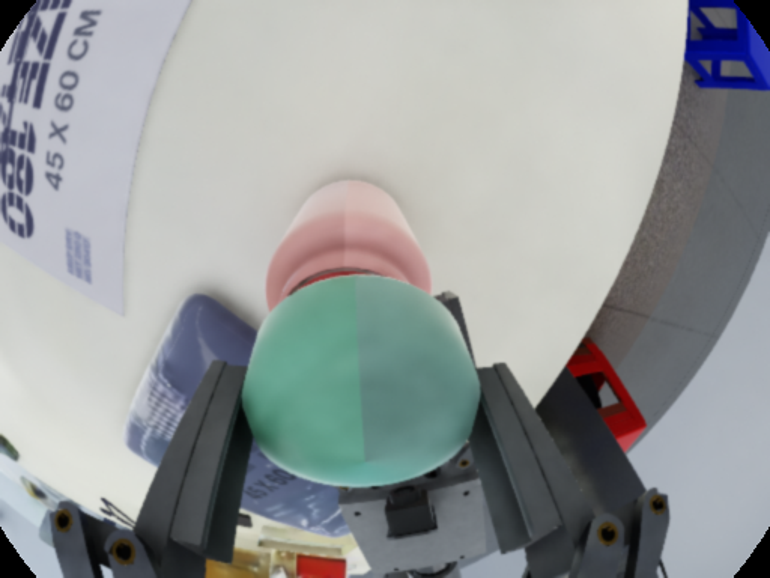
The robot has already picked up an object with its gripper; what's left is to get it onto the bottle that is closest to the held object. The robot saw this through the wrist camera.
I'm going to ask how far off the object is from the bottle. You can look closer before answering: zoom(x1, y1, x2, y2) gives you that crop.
zoom(100, 198, 480, 578)
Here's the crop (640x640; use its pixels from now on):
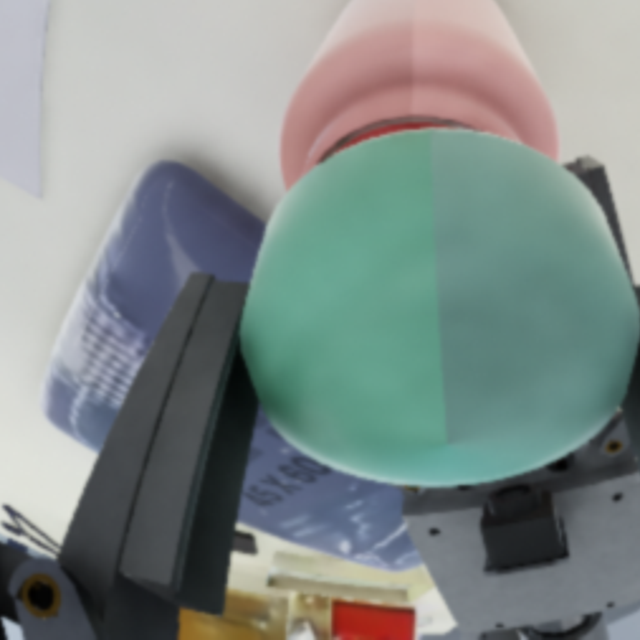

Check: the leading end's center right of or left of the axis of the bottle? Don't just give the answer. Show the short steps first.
Leading end at (437, 274), bottle at (417, 217)
Gap along the axis ≈ 15.2 mm
Pushed straight on, it lands at (435, 230)
Its miss has a component of 17.8 px right
Scale that way ≈ 4.28 px/mm
Offset = 17.8 / 4.28 = 4.2 mm
=> Right

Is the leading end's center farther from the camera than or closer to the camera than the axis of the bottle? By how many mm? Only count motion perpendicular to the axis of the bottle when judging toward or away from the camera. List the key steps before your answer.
Leading end at (437, 274), bottle at (417, 217)
Gap along the axis ≈ 15.2 mm
Pushed straight on, it lands at (435, 230)
Its miss has a component of 13.2 px farther from the camera
Scale that way ≈ 3.44 px/mm
Offset = 13.2 / 3.44 = 3.8 mm
=> 3.8 mm farther

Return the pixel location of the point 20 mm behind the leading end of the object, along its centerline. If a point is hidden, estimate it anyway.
(441, 346)

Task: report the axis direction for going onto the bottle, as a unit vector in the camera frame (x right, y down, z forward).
[-0.09, -0.48, 0.87]

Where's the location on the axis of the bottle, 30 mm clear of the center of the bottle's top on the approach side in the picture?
(417, 312)

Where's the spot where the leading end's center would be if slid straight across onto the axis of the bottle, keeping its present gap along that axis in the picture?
(417, 260)

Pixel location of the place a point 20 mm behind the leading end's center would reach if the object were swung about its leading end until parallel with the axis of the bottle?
(441, 346)
